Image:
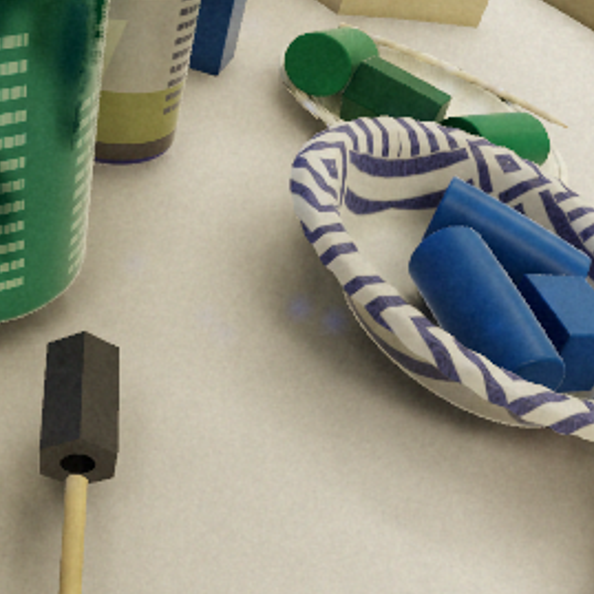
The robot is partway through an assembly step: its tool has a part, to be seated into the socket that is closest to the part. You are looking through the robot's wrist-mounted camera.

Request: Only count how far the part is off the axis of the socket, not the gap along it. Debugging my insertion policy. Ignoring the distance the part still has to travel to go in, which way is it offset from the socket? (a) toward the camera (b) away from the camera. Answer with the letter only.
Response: a
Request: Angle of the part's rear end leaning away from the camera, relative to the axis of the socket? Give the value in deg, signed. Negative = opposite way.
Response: 0.1
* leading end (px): [76, 479]
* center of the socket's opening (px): [77, 463]
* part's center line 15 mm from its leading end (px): [72, 542]
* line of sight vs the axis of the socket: 56.1 degrees
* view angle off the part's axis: 57.4 degrees
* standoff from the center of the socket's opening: 6.2 mm
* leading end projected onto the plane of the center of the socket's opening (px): [77, 454]
